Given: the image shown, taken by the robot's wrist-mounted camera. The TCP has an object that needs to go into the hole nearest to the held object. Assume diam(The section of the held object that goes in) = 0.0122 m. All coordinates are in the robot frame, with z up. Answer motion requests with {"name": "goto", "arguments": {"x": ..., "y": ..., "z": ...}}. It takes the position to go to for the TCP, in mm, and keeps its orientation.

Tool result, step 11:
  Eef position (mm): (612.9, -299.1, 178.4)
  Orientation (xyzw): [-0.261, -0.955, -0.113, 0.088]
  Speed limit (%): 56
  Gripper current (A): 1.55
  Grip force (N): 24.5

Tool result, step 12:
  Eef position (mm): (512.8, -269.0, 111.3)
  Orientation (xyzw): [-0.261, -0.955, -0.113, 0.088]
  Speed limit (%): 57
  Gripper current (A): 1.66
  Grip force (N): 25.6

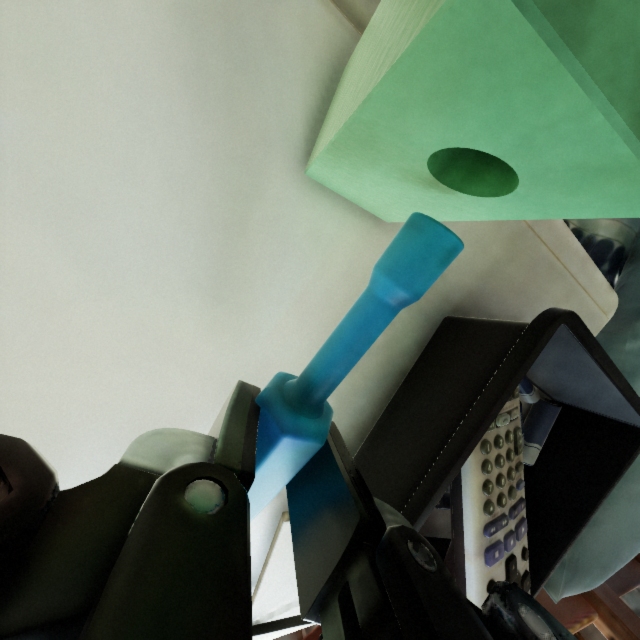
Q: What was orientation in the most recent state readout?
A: [-0.261, -0.955, -0.113, 0.088]
